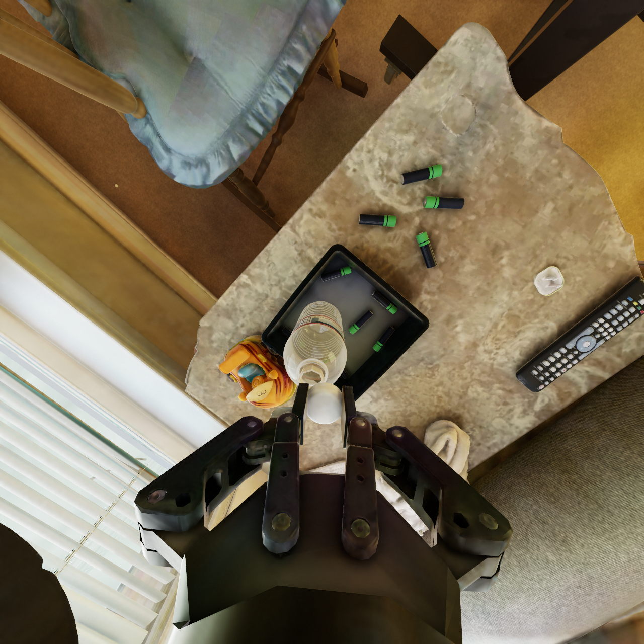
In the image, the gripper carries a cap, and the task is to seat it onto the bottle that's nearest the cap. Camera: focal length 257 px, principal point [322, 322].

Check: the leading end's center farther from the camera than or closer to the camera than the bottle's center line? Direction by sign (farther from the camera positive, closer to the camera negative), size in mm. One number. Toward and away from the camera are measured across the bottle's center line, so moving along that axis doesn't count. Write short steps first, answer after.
Leading end at [324, 399], bottle at [311, 381]
Gap along the axis ≈ 30.9 mm
Pushed straight on, it lands at [325, 378]
Its miss has a component of 4.3 px closer to the camera
Scale that way ≈ 1.08 px/mm
Offset = 4.3 / 1.08 = 4.0 mm
=> -4.0
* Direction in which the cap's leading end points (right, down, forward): [0.03, -0.25, 0.97]
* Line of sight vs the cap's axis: 31°
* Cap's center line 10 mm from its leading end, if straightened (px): [324, 407]
